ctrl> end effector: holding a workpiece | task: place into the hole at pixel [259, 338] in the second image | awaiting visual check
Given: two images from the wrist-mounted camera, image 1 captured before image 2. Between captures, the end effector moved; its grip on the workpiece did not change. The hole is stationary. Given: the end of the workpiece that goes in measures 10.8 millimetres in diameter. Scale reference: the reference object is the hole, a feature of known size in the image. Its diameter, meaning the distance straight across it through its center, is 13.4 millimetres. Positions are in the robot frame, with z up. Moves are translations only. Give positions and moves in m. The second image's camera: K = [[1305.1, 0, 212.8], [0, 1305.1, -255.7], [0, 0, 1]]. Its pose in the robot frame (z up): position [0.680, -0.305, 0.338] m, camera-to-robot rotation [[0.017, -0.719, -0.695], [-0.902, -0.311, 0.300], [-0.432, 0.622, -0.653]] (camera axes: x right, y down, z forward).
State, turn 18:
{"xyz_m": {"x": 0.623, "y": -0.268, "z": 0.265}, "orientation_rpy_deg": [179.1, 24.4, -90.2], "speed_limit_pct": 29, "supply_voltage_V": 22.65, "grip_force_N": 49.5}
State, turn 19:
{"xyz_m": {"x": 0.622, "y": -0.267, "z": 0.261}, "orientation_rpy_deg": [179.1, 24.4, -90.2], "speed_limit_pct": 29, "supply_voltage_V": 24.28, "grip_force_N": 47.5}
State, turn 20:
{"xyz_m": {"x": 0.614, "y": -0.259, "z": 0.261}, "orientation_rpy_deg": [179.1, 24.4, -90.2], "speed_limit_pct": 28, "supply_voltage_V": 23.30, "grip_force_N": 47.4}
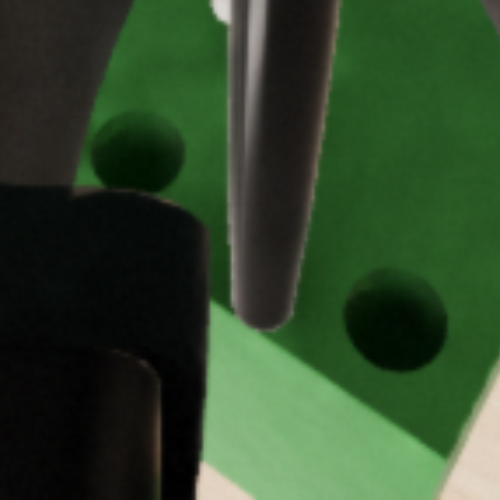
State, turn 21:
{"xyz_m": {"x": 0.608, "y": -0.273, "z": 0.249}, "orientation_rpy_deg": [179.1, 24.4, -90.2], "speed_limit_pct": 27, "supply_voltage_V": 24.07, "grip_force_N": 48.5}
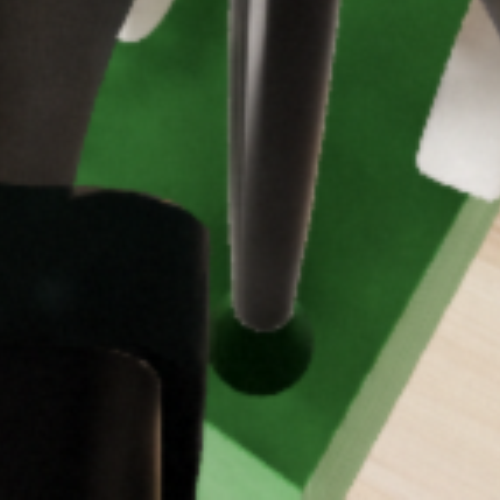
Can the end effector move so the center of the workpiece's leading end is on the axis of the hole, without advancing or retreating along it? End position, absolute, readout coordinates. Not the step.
{"x": 0.608, "y": -0.273, "z": 0.249}

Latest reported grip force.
48.5 N

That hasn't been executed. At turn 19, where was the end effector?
{"x": 0.622, "y": -0.267, "z": 0.261}
